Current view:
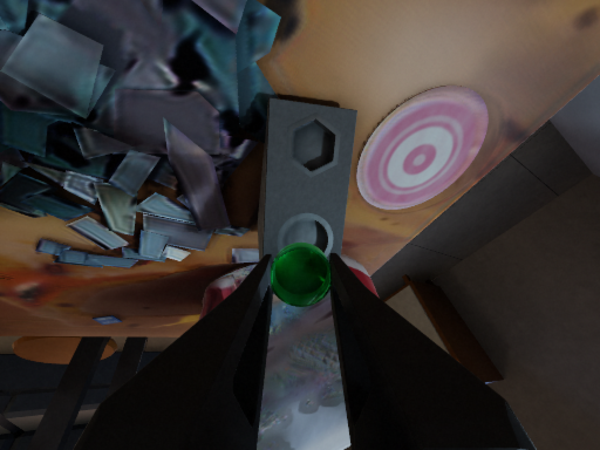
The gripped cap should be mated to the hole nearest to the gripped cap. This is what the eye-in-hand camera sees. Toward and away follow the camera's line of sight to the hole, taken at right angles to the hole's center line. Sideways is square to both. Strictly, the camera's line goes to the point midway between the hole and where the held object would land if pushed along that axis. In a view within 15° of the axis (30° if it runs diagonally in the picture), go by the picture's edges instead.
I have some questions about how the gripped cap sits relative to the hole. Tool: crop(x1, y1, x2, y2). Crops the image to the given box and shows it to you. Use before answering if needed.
crop(220, 170, 350, 300)
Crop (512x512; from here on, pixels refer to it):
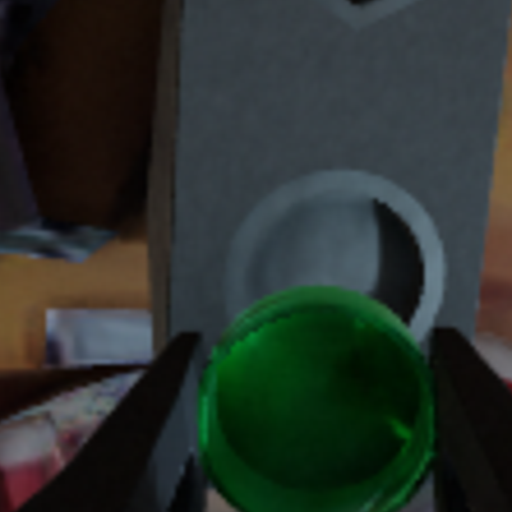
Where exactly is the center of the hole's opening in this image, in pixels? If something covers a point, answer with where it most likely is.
(336, 281)
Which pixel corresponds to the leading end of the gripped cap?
(317, 391)
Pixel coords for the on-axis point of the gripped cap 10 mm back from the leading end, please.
(317, 421)
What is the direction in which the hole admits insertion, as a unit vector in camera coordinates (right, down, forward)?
[-0.18, -0.21, 0.96]
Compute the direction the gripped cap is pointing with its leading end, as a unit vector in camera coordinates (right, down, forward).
[0.00, -0.16, 0.99]
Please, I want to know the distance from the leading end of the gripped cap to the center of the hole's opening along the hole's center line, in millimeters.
33
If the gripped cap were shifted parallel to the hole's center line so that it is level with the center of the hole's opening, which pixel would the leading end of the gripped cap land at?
(280, 313)
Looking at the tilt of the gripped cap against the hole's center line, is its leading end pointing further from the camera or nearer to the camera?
Further
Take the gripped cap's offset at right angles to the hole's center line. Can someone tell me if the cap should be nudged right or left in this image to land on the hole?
It should be nudged right.
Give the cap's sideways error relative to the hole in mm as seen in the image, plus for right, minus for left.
-11 mm
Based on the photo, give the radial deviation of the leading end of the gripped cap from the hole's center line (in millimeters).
11
